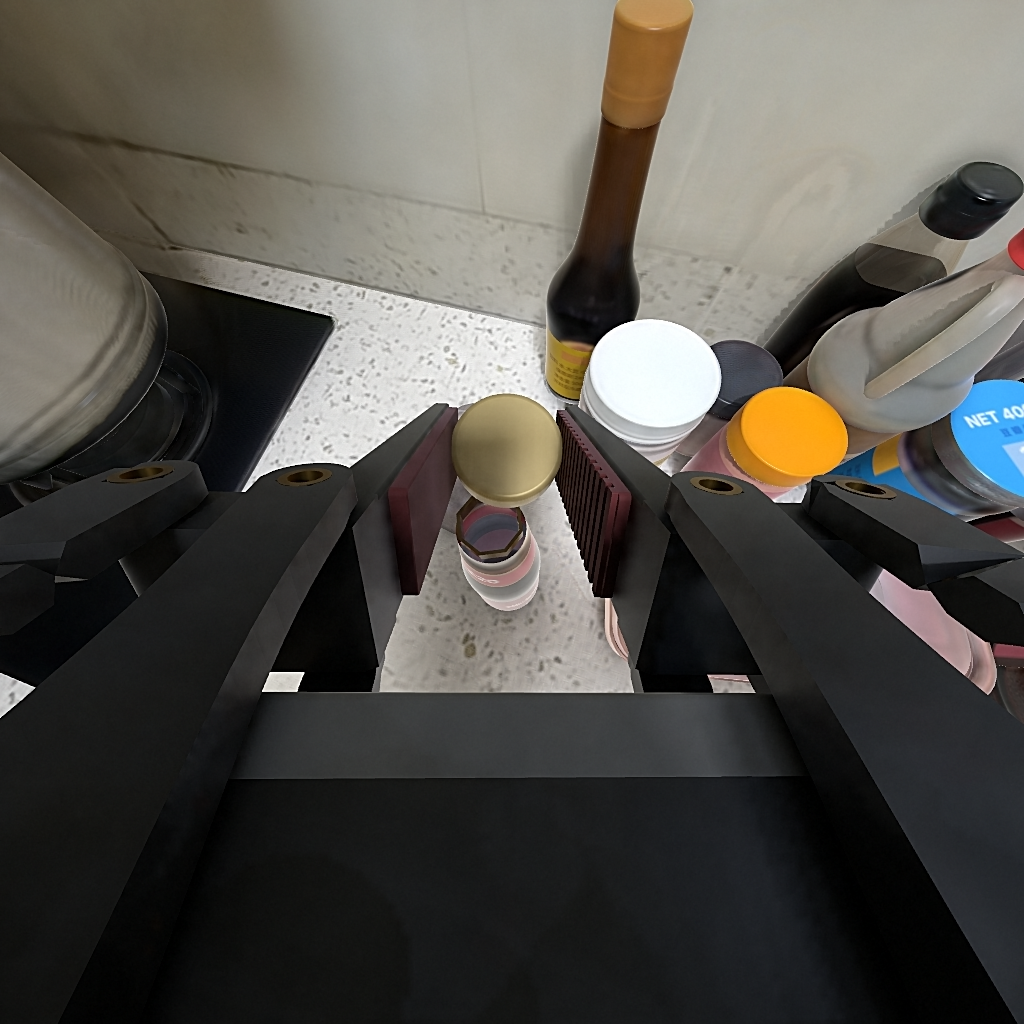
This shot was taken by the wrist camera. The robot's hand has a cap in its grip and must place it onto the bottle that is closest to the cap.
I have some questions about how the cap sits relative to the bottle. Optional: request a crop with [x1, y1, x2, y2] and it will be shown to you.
[370, 390, 590, 610]
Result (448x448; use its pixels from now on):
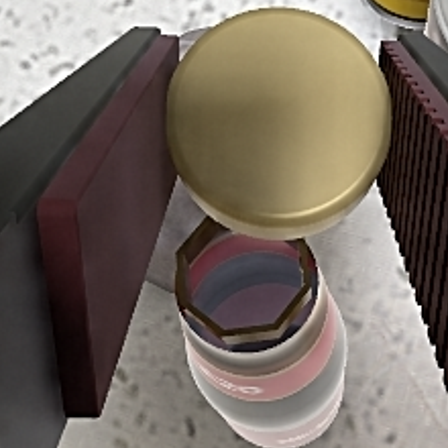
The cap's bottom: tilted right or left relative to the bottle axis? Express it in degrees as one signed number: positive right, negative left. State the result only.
-2
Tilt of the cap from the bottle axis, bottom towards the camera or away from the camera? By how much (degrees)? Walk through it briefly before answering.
Bottom at [278, 136]
10 mm back along its center line: [279, 116]
If it were straight, that would be at [275, 106]
The difference has a component of 10.4 px towards the camera
At about 6.15 px/mm, that's 10.4 / 6.15 = 1.7 mm
Its rear end leans asin(1.7 / 10) = 10° that way, so its bottom points away from the camera
Final answer: Away, 10°
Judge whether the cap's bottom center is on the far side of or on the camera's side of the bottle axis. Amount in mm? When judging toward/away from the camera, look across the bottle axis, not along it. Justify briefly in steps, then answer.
Bottom at [278, 136], bottle at [242, 269]
Gap along the axis ≈ 35.0 mm
Pushed straight on, it lands at [285, 214]
Its miss has a component of 46.0 px away from the camera
Scale that way ≈ 4.69 px/mm
Offset = 46.0 / 4.69 = 9.8 mm
Final answer: Far side, 9.8 mm
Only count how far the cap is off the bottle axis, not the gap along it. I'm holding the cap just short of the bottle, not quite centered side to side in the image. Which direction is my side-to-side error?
Rightward.
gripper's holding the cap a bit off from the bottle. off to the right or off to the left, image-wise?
to the right
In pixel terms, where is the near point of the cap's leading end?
[298, 239]
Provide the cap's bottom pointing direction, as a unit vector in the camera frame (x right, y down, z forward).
[-0.03, 0.15, 0.99]
